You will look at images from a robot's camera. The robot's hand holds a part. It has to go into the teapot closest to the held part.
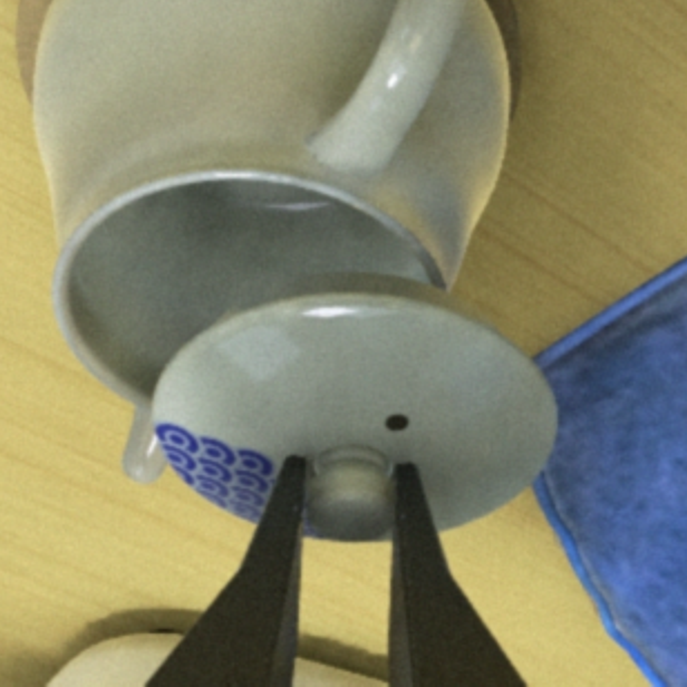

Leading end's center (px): (356, 375)
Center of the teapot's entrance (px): (252, 318)
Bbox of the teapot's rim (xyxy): [66, 183, 438, 431]
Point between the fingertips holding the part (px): (350, 531)
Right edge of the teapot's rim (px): (438, 331)
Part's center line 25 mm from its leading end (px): (351, 505)
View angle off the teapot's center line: 49°
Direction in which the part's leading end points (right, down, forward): [0.02, -0.74, 0.68]
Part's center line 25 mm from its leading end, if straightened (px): (352, 504)
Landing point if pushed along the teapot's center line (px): (356, 371)
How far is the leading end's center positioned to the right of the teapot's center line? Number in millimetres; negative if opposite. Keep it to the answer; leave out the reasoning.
17.2
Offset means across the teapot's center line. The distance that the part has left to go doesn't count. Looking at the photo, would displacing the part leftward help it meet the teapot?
Yes
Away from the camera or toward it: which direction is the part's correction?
Toward the camera.
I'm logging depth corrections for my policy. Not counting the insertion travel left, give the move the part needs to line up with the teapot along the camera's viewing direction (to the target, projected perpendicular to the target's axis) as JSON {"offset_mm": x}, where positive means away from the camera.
{"offset_mm": -11.2}
